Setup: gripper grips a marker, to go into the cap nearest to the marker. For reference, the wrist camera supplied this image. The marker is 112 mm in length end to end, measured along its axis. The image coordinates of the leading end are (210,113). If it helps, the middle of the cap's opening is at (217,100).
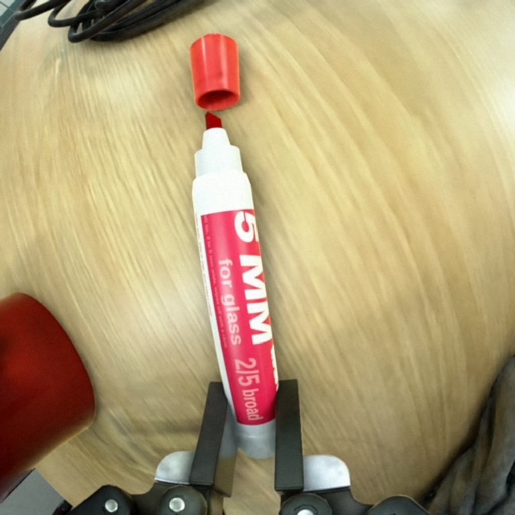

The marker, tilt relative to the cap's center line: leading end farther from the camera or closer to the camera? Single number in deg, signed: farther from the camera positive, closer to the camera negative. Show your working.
Leading end at (210,113)
50 mm back along its center line: (231,282)
If it were straight, that would be at (227,283)
The difference has a component of 0.1 px farther from the camera
At about 0.65 px/mm, that's 0.1 / 0.65 = 0.2 mm
Its rear end leans asin(0.2 / 50) = 0° that way
Final answer: 0
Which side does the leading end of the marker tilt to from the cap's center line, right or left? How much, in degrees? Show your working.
Leading end at (210,113)
50 mm back along its center line: (231,282)
If it were straight, that would be at (227,283)
The difference has a component of 3.9 px right
At about 3.56 px/mm, that's 3.9 / 3.56 = 1.1 mm
Its rear end leans asin(1.1 / 50) = 1° that way, so its leading end points left
Final answer: left, 1°
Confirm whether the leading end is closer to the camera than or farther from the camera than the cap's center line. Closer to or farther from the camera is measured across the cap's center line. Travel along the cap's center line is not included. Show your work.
Leading end at (210,113), cap at (217,100)
Gap along the axis ≈ 8.8 mm
Pushed straight in, it lands at (208,89)
Its miss has a component of 11.6 px closer to the camera
Scale that way ≈ 1.53 px/mm
Offset = 11.6 / 1.53 = 7.6 mm
Final answer: closer
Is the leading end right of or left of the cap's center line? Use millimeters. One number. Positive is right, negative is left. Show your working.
Leading end at (210,113), cap at (217,100)
Gap along the axis ≈ 8.8 mm
Pushed straight in, it lands at (208,89)
Its miss has a component of 8.1 px left
Scale that way ≈ 3.15 px/mm
Offset = 8.1 / 3.15 = 2.6 mm
Final answer: -2.6
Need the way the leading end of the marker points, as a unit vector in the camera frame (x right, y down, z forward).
[-0.13, -0.99, -0.10]
